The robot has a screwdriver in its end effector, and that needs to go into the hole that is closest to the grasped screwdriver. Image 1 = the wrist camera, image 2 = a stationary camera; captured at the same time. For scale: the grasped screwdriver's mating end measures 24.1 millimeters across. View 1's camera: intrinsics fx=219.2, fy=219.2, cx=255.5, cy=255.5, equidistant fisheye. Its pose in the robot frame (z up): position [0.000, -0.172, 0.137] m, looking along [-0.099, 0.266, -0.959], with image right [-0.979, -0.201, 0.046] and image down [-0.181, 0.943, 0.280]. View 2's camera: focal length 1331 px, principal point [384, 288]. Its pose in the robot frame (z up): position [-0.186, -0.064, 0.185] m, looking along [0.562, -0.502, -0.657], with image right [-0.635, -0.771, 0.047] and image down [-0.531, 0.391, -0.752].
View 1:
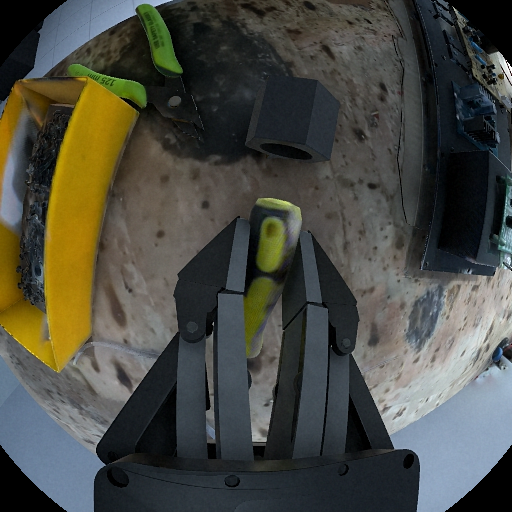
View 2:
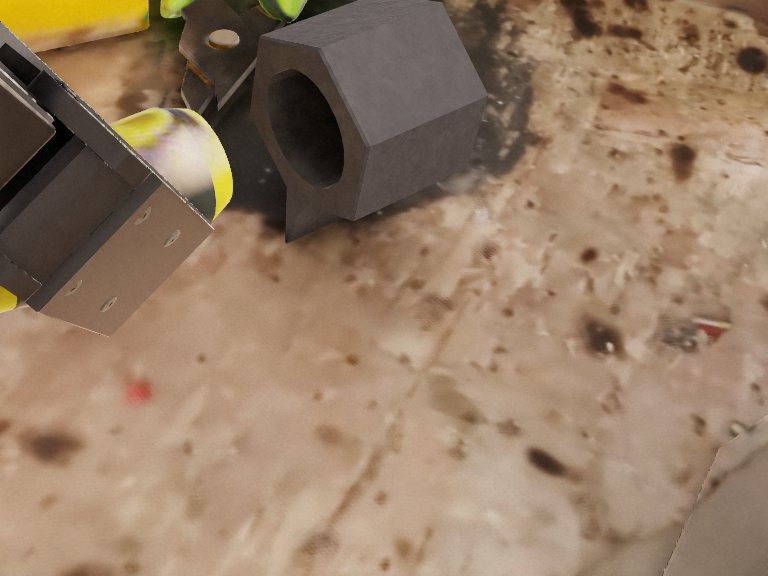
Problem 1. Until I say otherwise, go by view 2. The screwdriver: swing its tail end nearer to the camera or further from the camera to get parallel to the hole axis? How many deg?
nearer, 1 degree
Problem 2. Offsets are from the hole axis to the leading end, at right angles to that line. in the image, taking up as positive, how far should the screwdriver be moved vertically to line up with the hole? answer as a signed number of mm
-2.4 mm
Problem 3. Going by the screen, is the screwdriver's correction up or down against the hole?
The correction is down on the screen.
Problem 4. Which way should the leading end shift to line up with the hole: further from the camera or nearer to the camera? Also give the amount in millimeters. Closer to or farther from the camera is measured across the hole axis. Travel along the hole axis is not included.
further, 3.6 mm
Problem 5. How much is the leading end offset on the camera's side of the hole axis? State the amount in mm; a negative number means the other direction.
3.6
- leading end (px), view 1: [279, 199]
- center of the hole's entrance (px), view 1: [286, 151]
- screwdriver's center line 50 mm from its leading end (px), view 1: [257, 300]
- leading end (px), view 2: [210, 154]
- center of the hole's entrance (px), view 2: [304, 129]
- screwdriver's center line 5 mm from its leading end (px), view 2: [187, 164]
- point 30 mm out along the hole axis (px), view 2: [174, 183]
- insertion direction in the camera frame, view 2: [0.77, -0.39, 0.50]
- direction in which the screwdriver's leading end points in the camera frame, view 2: [0.77, -0.41, 0.49]
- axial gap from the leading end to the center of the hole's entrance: 22.7 mm
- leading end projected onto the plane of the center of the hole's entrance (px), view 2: [308, 114]
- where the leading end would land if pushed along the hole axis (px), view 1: [290, 150]
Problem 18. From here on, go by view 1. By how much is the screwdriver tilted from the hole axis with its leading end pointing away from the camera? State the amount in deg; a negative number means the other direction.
-1
